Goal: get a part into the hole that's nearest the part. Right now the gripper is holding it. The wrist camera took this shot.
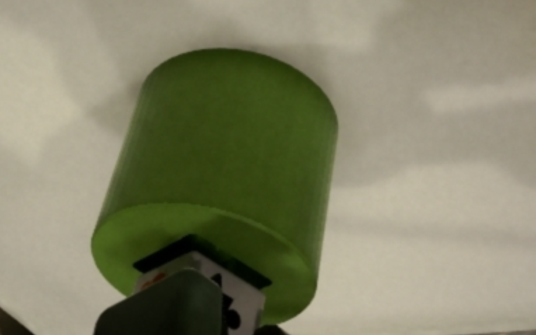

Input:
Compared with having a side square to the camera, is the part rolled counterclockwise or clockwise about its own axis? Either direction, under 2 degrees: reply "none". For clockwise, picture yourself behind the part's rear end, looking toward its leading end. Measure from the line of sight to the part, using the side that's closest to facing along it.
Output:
Clockwise
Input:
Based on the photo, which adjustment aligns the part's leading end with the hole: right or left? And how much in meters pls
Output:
Left, 0.0004 m
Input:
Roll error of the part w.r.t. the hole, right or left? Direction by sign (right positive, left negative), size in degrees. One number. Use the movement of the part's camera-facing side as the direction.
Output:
0.1
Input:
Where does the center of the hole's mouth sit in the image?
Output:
(201, 274)
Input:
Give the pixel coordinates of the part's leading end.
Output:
(201, 283)
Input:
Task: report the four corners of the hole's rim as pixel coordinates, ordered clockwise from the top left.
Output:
(129, 265), (193, 232), (275, 283), (207, 310)
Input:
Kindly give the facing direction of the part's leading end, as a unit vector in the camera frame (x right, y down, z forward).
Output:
[0.21, -0.79, 0.58]
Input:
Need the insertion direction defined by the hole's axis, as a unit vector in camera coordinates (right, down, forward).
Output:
[0.21, -0.78, 0.59]
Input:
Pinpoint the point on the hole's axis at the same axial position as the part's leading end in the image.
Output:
(198, 283)
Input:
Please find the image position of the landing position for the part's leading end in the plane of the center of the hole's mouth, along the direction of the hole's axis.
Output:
(203, 274)
